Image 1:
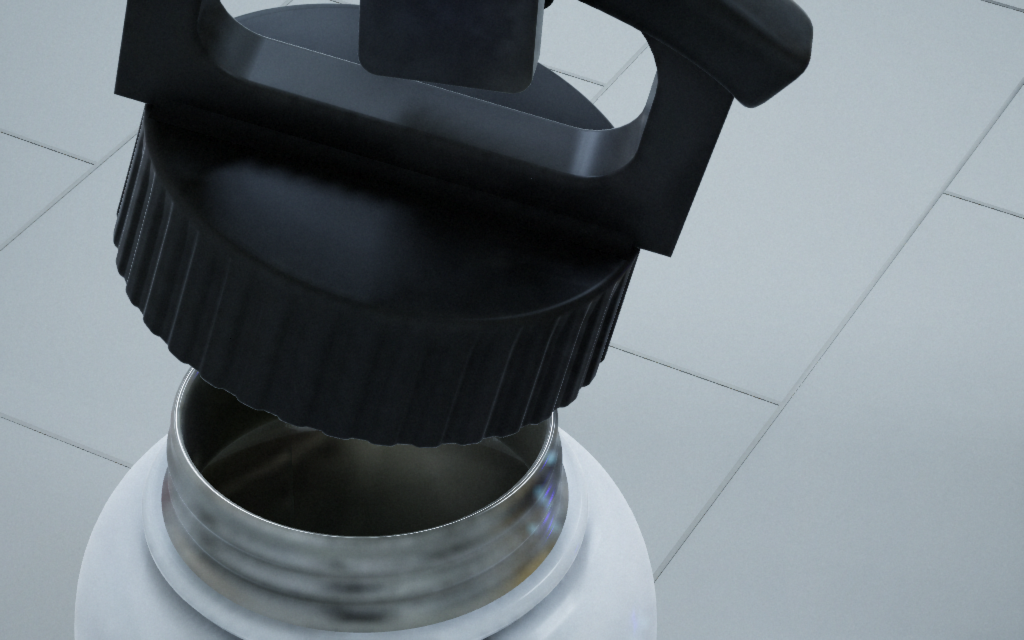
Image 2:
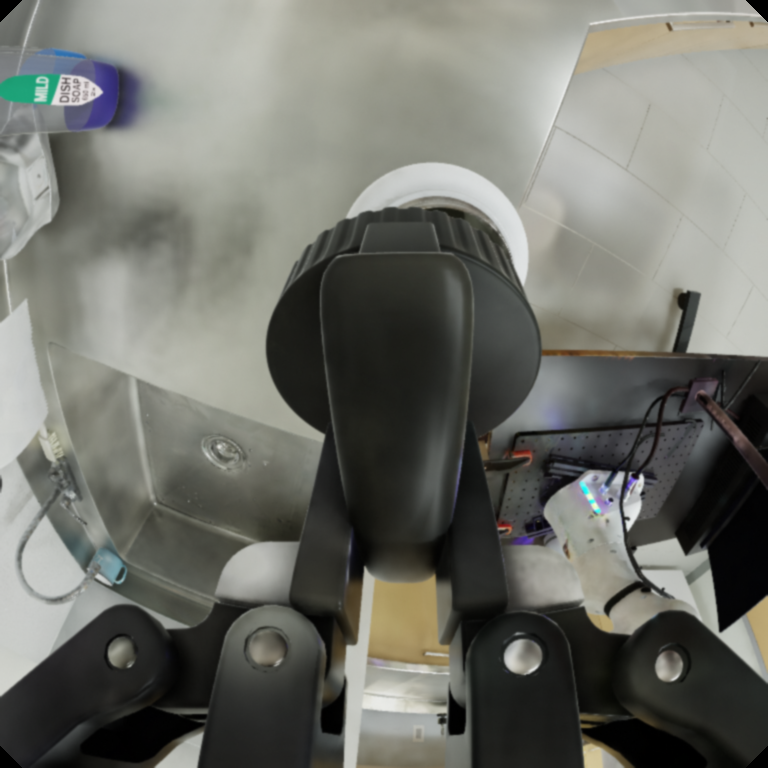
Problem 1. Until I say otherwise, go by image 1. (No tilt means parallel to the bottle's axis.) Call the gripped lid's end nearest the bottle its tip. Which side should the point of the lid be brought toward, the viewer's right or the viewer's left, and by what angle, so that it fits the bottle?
The viewer's right, 13°

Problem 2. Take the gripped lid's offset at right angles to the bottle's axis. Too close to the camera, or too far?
Too close.

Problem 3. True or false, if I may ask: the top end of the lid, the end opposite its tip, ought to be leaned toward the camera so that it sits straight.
False
